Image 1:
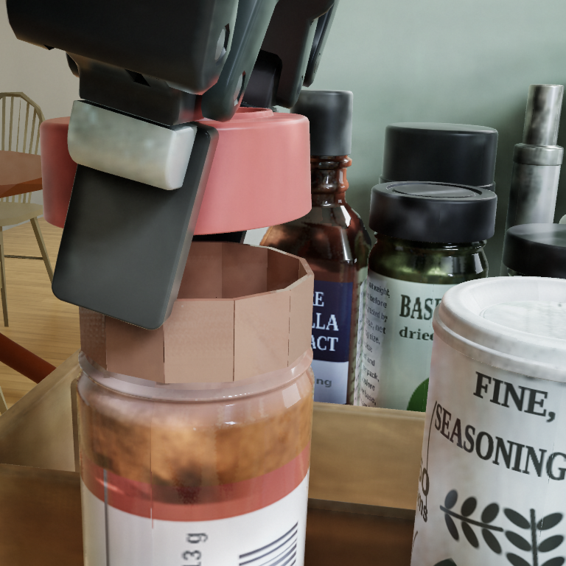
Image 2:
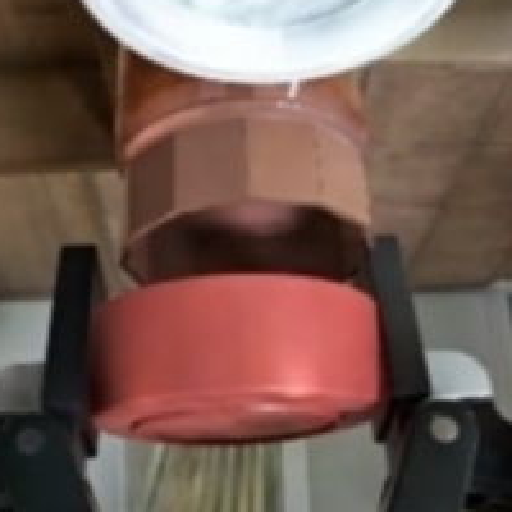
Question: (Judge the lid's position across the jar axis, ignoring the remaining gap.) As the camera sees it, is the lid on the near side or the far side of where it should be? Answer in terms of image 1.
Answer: the far side

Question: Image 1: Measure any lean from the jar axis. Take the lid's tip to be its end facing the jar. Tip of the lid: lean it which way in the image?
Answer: Left

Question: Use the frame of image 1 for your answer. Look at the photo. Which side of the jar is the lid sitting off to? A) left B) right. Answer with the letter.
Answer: A

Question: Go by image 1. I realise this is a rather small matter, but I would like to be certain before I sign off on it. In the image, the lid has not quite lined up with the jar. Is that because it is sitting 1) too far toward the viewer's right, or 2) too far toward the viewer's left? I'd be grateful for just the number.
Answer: 2
